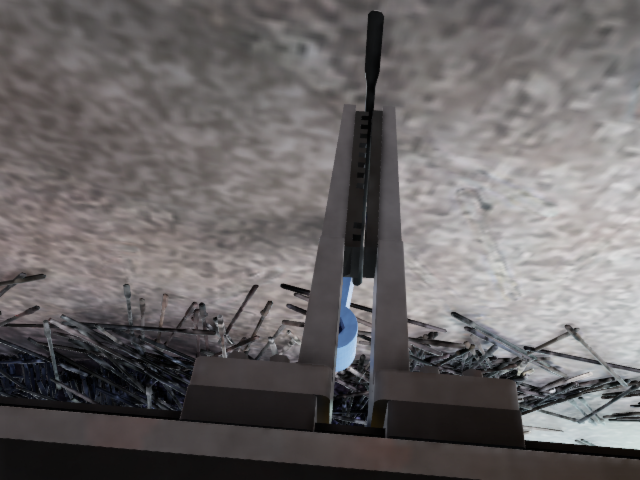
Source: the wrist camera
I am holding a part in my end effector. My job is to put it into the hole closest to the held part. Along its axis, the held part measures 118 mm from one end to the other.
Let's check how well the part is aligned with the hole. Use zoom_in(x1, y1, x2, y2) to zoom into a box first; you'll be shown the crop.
zoom_in(300, 240, 430, 370)
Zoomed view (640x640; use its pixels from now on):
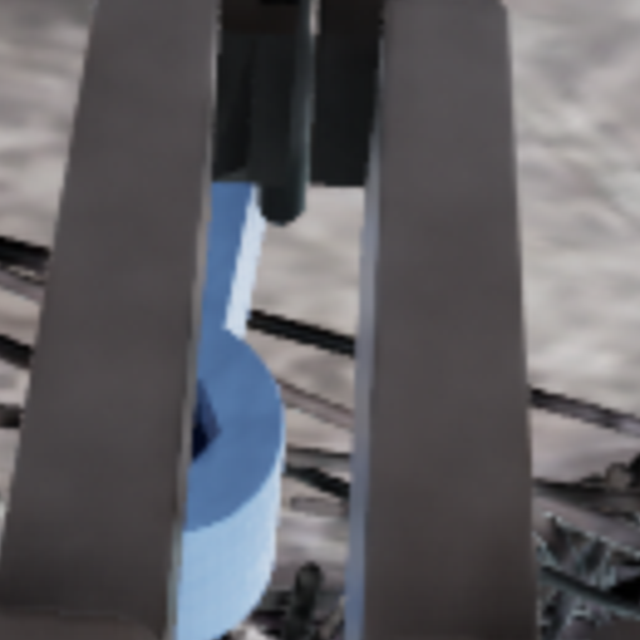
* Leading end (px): (279, 218)
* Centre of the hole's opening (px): (164, 421)
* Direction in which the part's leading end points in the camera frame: [0.00, 0.65, 0.76]
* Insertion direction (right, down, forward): [0.02, 0.47, 0.88]
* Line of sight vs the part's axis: 36°
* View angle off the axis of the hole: 21°
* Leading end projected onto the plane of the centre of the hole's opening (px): (271, 322)
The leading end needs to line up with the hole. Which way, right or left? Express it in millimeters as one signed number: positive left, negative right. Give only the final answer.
8.8
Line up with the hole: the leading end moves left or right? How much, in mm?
8.8 mm left
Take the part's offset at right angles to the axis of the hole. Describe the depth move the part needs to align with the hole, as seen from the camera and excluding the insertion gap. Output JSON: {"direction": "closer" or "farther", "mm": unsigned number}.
{"direction": "closer", "mm": 9.4}
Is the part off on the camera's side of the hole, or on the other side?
the other side
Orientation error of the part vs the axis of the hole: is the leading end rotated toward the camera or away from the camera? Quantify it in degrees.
Can't tell exactly from this view: somewhere between 29° toward and 37° away. A closer look or another angle would help.
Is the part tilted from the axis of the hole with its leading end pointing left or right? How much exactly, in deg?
Can't tell exactly from this view: somewhere between 50° left and 15° right. A closer look or another angle would help.
